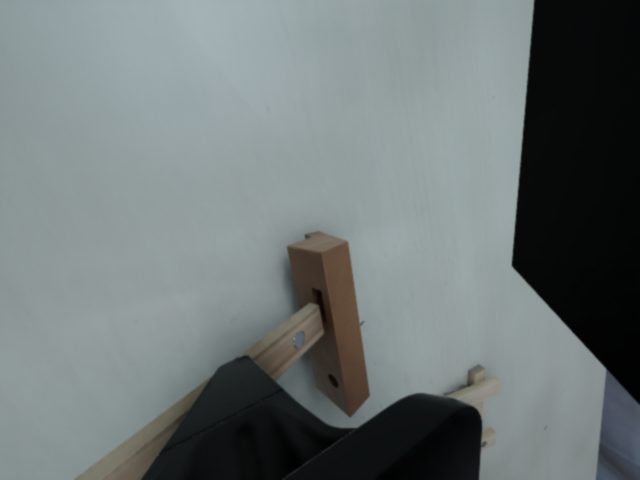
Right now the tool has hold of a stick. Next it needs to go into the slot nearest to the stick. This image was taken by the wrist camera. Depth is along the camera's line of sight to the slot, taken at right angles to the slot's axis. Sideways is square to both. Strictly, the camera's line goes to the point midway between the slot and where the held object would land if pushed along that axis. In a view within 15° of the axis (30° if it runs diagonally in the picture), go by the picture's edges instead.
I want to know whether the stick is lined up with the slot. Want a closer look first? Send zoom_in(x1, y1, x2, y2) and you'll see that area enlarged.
zoom_in(240, 250, 370, 380)
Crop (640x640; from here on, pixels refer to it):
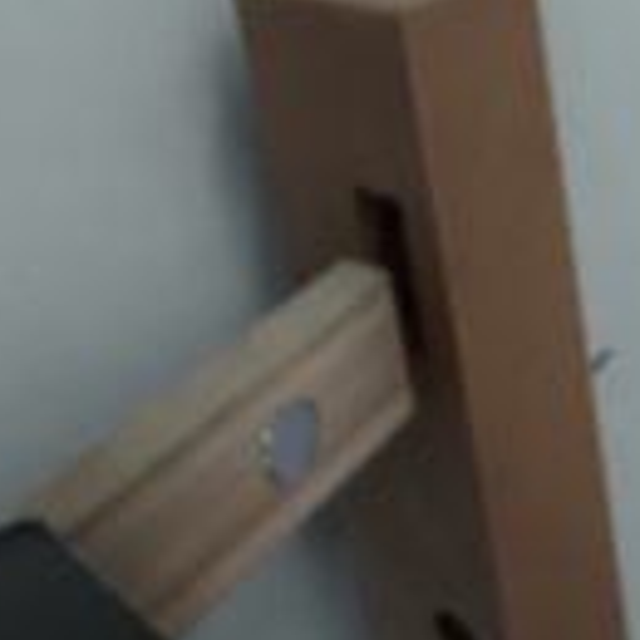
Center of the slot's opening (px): (389, 271)
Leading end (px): (379, 335)
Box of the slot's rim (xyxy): [351, 183, 429, 361]
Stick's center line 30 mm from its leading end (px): (177, 510)
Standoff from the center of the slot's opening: 2 mm
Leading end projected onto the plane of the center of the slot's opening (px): (390, 328)
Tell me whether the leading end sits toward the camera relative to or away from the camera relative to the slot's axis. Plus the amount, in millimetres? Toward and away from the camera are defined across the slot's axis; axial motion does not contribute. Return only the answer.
Away, 6 mm
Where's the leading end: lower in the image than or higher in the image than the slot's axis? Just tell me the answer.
Lower
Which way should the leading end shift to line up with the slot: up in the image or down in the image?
Up
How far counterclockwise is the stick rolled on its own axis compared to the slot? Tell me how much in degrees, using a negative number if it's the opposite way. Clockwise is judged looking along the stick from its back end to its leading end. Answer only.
1
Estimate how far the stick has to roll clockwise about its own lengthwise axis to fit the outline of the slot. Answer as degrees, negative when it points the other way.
1
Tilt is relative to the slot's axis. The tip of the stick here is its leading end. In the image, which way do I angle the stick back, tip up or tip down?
Tip down
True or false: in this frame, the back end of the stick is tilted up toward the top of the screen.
False
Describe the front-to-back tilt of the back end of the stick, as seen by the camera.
Leaning toward the camera
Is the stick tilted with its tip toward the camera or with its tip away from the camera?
It's tilted 9° with its tip away from the camera.
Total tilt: 11 deg
